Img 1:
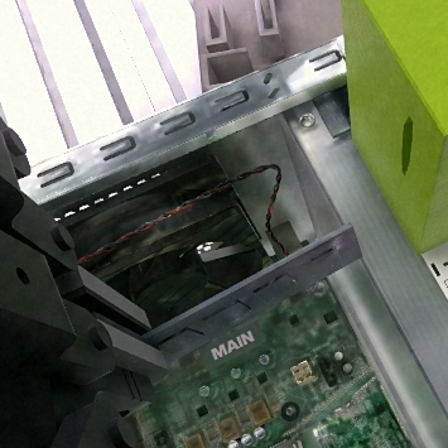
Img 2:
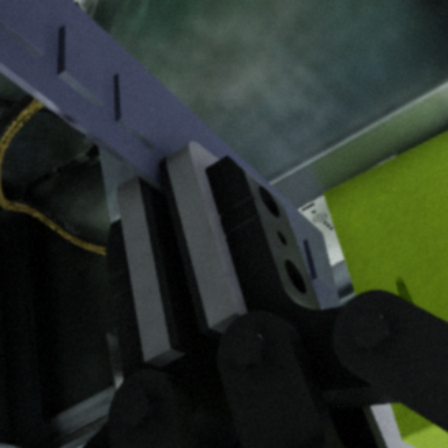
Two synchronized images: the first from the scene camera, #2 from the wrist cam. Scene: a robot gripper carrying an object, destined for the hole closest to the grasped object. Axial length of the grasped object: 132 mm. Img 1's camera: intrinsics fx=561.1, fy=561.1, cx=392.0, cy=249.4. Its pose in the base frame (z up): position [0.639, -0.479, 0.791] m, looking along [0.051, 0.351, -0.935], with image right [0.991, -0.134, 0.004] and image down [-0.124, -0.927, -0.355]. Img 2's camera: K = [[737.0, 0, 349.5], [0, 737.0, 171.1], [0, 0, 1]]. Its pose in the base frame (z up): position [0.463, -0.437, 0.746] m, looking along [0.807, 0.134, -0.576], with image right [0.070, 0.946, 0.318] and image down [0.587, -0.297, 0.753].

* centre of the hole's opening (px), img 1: (406,148)
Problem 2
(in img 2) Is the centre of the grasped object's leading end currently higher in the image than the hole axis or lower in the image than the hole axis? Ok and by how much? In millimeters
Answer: higher, 8 mm
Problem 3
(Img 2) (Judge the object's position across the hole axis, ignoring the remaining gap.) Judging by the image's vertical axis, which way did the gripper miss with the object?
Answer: Up
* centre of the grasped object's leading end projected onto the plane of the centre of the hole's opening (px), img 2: (361,302)
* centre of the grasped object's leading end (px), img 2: (331,278)
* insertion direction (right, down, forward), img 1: [0.89, -0.43, 0.17]
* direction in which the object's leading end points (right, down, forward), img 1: [0.87, -0.48, 0.10]
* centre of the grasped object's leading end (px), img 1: (357,240)
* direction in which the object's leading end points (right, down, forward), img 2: [0.43, 0.50, 0.75]
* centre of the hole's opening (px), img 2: (414,324)
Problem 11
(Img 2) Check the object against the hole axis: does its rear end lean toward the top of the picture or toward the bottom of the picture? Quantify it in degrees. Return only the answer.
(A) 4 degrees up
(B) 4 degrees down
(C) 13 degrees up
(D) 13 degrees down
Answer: A
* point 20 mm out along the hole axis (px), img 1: (335,180)
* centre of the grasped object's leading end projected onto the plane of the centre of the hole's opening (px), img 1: (425,207)
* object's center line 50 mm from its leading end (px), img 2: (226,188)
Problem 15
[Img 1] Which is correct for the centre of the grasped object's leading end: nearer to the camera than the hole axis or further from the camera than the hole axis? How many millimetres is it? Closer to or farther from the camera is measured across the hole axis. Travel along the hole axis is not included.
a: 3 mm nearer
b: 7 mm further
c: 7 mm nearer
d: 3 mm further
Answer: b
